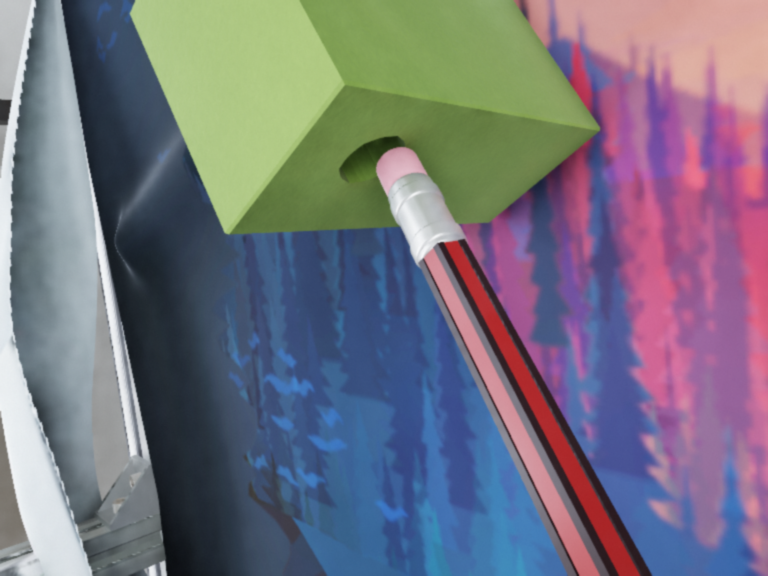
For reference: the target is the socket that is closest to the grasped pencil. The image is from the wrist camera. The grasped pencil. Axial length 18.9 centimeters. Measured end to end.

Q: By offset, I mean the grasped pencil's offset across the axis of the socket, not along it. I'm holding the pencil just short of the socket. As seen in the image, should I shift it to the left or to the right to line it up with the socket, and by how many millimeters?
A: To the left, 3.1 mm

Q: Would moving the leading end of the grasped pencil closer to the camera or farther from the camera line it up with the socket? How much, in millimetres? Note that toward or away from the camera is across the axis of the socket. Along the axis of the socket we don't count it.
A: closer, 2.7 mm

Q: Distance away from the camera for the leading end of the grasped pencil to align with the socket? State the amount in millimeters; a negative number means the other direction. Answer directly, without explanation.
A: -2.7

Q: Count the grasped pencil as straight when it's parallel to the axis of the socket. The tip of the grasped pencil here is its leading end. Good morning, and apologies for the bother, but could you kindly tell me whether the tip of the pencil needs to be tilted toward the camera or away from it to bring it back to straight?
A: Toward

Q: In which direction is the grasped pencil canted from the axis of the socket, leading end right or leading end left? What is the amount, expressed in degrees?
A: right, 1°
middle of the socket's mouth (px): [372, 160]
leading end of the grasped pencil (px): [395, 162]
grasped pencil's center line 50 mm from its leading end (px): [533, 429]
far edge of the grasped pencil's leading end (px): [402, 176]

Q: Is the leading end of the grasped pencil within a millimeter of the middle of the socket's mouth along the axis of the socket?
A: yes
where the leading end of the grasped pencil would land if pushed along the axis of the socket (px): [392, 157]
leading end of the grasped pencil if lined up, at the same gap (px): [375, 165]
